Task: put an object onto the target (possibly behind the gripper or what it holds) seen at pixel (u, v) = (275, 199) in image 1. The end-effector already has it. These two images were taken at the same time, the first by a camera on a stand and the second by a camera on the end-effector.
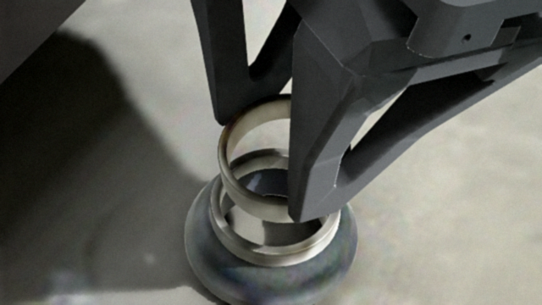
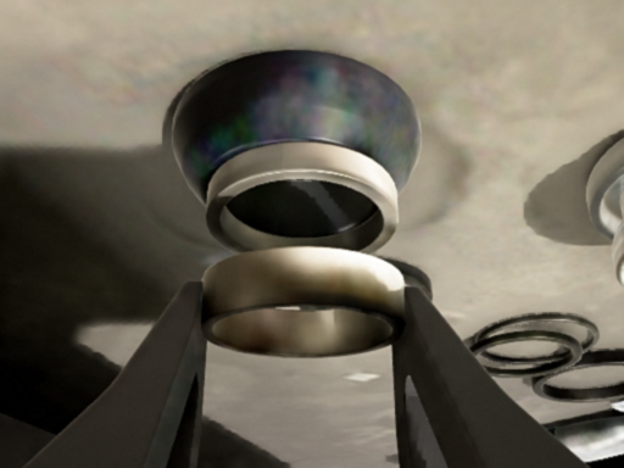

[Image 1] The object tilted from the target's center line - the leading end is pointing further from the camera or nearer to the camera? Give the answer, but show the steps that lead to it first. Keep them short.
If it were straight, the object would be seen about 37° from end-on
It's seen about 32° from end-on
Its rear end leans 37 - 32 = 5° nearer to the camera, so its leading end points further from the camera
So: further

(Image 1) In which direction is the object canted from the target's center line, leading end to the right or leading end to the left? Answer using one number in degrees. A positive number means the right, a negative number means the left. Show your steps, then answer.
Leading end at x=286, y=166
10 mm back along its center line: x=283, y=145
If it were straight, that would be at x=287, y=143
The difference has a component of 3.7 px to the left
At about 3.92 px/mm, that's 3.7 / 3.92 = 0.9 mm
Its rear end leans asin(0.9 / 10) = 5° that way, so its leading end points to the right
So: 5

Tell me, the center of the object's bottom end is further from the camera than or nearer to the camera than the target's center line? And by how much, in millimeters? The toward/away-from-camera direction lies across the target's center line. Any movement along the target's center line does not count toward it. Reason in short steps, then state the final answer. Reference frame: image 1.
Image 1: leading end at x=286, y=166, target at x=275, y=199
Image 2: leading end at x=302, y=283, target at x=301, y=225
Let g be the gap along the axis, d the offset away from image 1's camera, and s the offset to the right in image 1
s ≈ 2.4 mm
In image 1 it looks 8.8 mm out along the axis: 0.58 g + 0.82 d = 8.8
In image 2 it looks 9.9 mm out along the axis: 0.86 g - 0.31 d - 0.41 s = 9.9
Solving: g = 13.2 mm, d = 1.4 mm
So: 1.4 mm further

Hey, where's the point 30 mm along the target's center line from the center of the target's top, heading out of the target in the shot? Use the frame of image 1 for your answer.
x=278, y=130

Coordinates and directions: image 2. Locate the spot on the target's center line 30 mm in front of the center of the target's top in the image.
x=299, y=383

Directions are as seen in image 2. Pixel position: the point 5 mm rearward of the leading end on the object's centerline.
x=302, y=311

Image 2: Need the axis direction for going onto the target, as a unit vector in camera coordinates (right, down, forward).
[0.01, -0.86, 0.50]

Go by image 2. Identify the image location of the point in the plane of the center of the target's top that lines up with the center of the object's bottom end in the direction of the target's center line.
x=303, y=217

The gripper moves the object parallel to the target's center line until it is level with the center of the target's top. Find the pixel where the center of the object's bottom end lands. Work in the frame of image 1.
x=284, y=195
